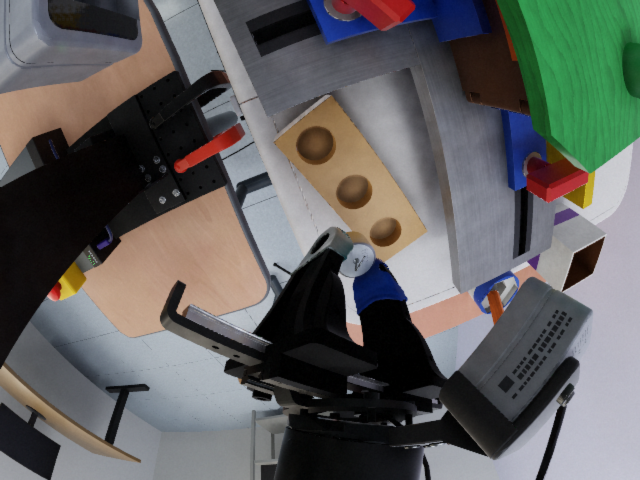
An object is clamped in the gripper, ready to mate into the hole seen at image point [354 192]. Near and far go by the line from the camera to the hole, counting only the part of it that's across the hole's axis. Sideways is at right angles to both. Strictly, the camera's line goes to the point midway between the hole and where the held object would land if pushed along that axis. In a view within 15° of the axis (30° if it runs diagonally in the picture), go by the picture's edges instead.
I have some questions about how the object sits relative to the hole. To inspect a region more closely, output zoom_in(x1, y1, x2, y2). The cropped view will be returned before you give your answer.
zoom_in(260, 140, 420, 300)
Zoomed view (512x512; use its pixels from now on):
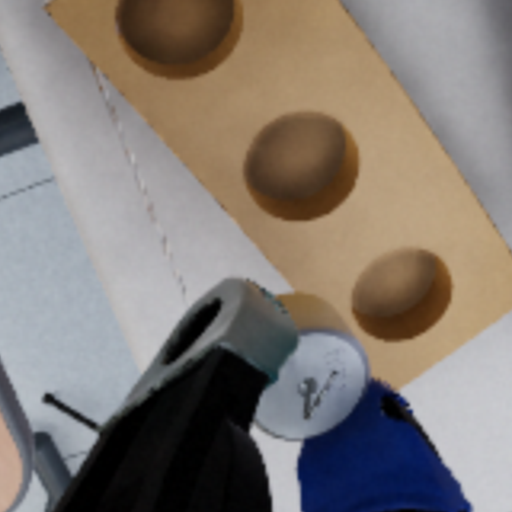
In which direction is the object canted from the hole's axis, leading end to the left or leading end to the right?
Left
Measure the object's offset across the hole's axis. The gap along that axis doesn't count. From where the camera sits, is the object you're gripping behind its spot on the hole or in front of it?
Behind
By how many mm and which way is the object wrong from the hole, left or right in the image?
18.3 mm left
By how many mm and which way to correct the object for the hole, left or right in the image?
18.3 mm right
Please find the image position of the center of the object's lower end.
(286, 347)
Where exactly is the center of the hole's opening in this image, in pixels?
(302, 167)
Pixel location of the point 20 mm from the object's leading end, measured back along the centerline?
(317, 402)
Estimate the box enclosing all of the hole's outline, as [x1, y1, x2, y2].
[244, 111, 359, 221]
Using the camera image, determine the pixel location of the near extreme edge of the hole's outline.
(280, 116)
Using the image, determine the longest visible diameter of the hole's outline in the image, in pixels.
118 px
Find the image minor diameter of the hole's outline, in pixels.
108 px
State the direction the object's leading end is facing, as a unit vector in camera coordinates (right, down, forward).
[-0.19, -0.46, 0.87]
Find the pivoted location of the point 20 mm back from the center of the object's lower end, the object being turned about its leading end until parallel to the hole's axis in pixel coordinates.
(306, 407)
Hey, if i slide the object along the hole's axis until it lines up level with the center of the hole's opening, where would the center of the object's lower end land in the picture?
(258, 269)
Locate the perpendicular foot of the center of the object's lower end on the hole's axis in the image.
(339, 231)
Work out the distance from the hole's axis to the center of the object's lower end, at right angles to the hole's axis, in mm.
26.0 mm
